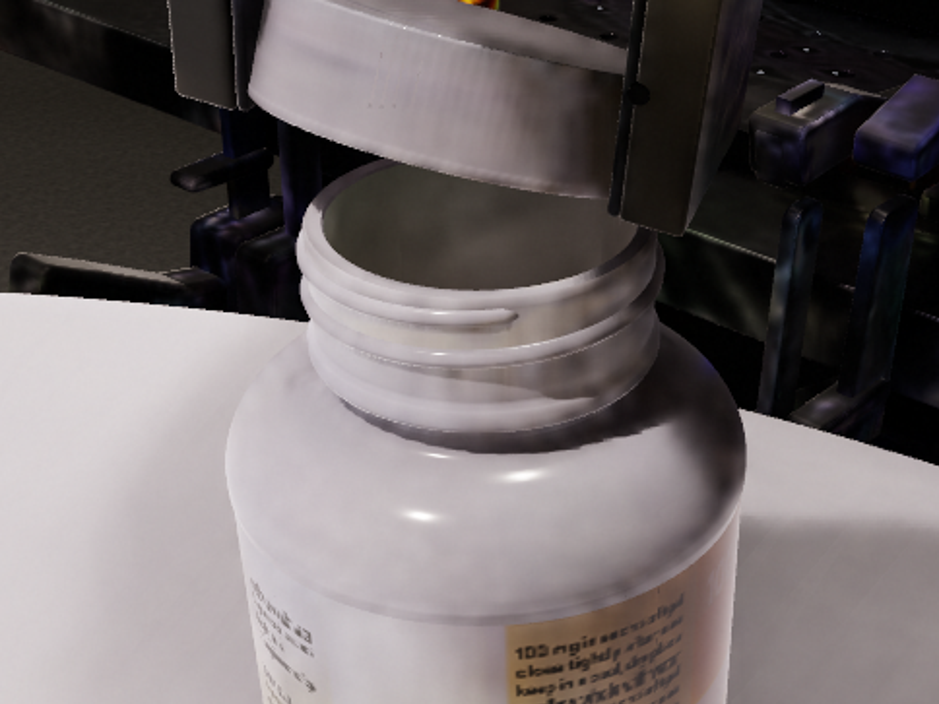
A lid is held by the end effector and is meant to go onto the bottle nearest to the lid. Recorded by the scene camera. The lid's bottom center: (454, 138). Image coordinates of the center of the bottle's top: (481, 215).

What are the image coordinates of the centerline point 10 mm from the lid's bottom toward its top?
(475, 34)
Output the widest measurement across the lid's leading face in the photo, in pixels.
417
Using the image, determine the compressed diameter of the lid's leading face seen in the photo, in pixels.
65
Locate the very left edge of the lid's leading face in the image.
(248, 89)
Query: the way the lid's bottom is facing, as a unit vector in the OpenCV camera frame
[-0.24, 0.90, 0.36]
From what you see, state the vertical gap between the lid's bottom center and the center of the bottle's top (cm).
0.7
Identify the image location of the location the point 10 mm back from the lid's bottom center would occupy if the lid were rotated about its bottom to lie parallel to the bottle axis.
(449, 37)
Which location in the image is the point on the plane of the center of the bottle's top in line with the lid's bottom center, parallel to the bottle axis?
(457, 204)
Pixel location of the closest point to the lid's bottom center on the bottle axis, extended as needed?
(479, 148)
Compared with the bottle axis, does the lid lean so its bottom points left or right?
Left
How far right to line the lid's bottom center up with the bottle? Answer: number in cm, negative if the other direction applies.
0.2
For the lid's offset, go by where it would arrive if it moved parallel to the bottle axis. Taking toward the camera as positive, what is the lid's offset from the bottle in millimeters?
-3 mm
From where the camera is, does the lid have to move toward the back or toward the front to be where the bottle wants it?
front
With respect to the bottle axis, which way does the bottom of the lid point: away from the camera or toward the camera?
Toward
